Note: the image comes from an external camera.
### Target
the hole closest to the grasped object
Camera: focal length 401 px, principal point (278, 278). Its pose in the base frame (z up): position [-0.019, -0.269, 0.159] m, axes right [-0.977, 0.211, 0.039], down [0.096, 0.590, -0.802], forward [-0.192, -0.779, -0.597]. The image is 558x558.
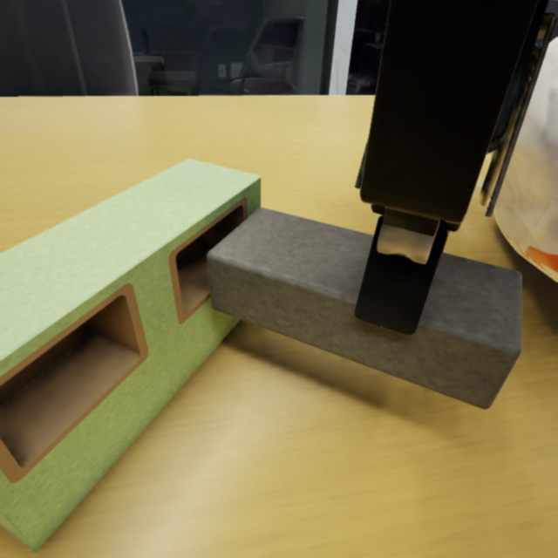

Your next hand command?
Move the grasped object 4 mm toward the bottom of the picture and 14 mm nearer to the camera. Then slide it straight in.

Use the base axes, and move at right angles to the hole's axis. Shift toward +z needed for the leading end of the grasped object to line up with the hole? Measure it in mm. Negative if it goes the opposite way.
+5

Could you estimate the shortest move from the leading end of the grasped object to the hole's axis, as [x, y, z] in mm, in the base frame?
[8.6, 10.4, 5.5]

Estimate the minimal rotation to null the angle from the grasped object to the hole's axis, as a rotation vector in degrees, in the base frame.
[0, 0, -1]

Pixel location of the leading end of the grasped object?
(235, 255)

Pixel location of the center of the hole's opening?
(214, 257)

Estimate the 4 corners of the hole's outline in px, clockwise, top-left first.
(174, 254), (243, 203), (244, 260), (184, 317)

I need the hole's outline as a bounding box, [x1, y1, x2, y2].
[174, 203, 244, 317]

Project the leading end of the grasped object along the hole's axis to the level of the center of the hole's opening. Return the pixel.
(231, 253)

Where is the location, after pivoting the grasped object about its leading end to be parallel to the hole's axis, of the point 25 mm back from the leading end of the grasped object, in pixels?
(281, 270)
